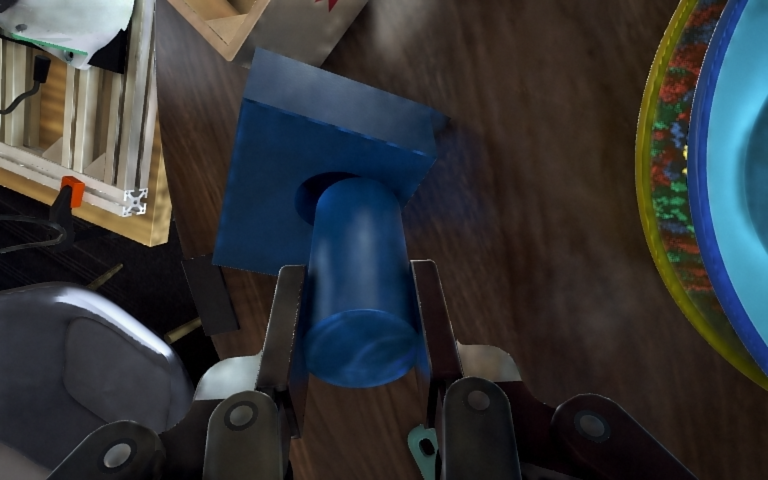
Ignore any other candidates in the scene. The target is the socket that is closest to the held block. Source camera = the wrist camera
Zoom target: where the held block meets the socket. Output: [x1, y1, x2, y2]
[160, 70, 570, 480]
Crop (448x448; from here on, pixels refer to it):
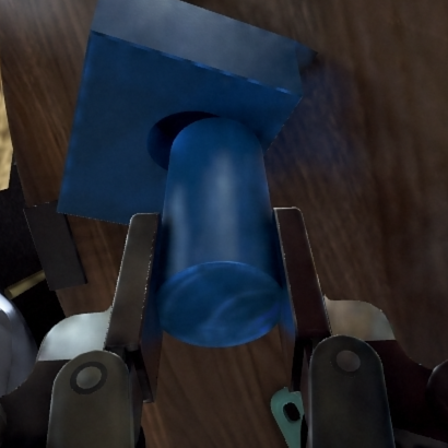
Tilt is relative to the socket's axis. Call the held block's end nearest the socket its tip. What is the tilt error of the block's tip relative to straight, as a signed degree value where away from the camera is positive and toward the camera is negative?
+14°
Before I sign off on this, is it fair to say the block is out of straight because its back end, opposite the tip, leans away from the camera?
No
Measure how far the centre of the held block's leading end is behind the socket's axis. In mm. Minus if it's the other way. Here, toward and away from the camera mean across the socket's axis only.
0.3
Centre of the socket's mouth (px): (194, 146)
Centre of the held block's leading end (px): (216, 157)
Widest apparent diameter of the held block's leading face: 92 px
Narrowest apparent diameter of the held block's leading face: 76 px
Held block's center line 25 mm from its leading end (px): (217, 207)
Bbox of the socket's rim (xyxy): [146, 111, 242, 177]
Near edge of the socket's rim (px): (194, 110)
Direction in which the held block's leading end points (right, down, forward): [-0.06, -0.61, 0.79]
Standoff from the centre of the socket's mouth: 4.1 mm
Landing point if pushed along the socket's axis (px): (216, 147)
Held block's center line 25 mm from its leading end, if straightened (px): (217, 221)
